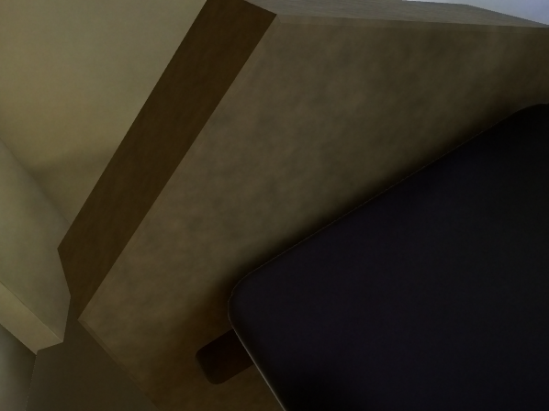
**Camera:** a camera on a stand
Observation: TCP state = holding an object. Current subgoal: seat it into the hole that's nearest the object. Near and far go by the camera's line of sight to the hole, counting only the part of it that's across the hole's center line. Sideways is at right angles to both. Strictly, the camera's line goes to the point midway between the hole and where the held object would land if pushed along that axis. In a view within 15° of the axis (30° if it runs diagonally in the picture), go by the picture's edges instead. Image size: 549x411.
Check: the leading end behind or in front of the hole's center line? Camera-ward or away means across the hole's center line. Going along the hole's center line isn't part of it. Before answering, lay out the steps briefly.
Leading end at (381, 207), hole at (353, 278)
Gap along the axis ≈ 3.0 mm
Pushed straight in, it lands at (373, 201)
Its miss has a component of 40.1 px toward the viewer
Scale that way ≈ 2.72 px/mm
Offset = 40.1 / 2.72 = 14.7 mm
So: in front
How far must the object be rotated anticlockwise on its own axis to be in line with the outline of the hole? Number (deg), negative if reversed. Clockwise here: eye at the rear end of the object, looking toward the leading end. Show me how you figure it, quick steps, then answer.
Across its leading end, its midline runs from (234, 295) to (526, 120)
Matched to the hole, that would run from (234, 296) to (526, 119)
So it's rolled about 0°
So: 0
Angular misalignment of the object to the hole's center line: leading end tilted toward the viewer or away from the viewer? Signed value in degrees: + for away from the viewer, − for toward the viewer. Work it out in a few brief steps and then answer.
If it were straight, the object would be seen about 50° from end-on
It's seen about 50° from end-on
Its rear end leans 50 - 50 = 0°
So: 0
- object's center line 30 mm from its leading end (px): (485, 288)
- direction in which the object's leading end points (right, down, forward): [-0.36, -0.56, 0.74]
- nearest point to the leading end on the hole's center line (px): (360, 285)
